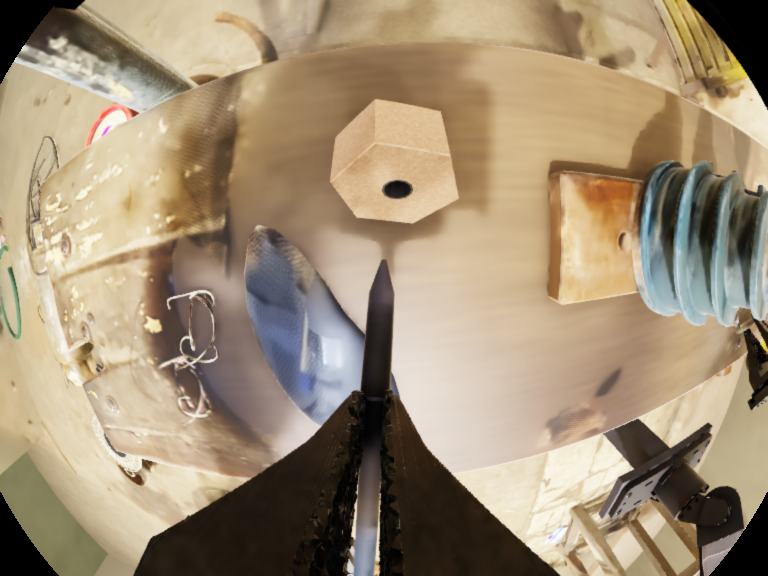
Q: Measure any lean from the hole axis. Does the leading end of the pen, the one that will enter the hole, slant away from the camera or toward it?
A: toward

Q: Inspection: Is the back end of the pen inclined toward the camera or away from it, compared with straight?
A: The back end is inclined 3.1° away from the camera.

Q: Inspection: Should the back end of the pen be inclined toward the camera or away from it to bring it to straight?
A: The back end should be inclined 3.1° toward the camera.

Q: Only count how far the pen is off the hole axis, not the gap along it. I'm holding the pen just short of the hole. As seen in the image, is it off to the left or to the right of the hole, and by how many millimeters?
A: To the left, 6 mm

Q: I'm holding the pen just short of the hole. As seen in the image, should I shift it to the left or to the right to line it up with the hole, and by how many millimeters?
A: To the right, 6 mm

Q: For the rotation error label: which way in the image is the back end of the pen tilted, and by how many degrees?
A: Left, 4.3°

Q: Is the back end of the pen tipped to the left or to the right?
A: left
